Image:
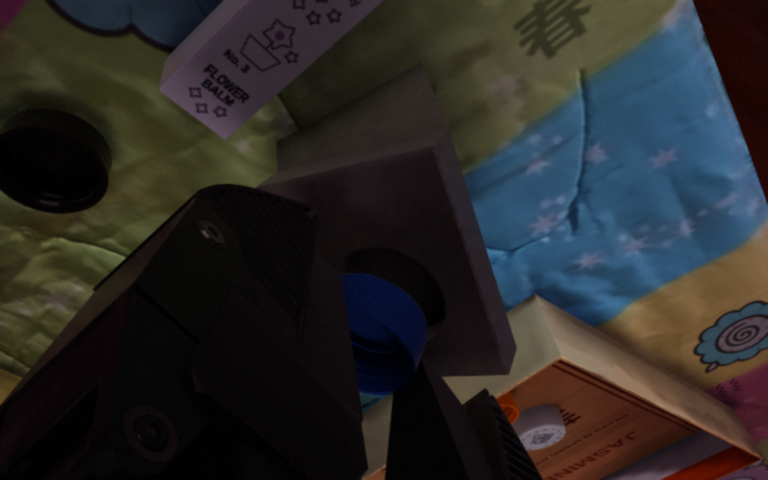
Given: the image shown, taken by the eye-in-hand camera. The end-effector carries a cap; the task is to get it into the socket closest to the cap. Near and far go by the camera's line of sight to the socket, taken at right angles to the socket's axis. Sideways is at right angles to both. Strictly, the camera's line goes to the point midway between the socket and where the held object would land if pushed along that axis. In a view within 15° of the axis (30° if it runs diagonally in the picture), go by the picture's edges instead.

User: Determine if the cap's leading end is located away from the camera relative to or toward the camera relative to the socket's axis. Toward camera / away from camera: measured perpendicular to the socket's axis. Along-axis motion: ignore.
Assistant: toward
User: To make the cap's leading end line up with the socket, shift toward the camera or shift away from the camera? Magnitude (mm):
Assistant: 1.9 mm away
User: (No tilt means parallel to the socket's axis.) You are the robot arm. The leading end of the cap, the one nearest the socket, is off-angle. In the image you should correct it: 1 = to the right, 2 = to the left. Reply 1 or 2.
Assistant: 1
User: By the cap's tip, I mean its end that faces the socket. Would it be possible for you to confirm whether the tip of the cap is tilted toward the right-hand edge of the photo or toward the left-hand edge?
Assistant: It is tilted toward the left-hand edge.
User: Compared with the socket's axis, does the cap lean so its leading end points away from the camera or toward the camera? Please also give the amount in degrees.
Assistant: 8 deg toward
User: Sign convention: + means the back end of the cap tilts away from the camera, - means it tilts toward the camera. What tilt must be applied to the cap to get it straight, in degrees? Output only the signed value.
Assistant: -8
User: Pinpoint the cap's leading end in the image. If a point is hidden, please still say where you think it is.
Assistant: (373, 314)
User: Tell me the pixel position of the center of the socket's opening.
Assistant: (387, 299)
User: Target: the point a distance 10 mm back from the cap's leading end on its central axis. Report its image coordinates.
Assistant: (360, 341)
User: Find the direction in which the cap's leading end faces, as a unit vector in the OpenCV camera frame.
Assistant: [0.34, -0.61, 0.71]
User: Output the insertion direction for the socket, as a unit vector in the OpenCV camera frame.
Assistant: [0.37, -0.47, 0.80]
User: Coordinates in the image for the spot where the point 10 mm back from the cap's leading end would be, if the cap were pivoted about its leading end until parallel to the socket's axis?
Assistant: (358, 336)
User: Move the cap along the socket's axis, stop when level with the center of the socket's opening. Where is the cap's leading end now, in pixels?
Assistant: (387, 293)
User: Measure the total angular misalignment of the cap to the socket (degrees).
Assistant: 10
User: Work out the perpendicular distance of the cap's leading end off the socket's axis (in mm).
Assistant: 2.1
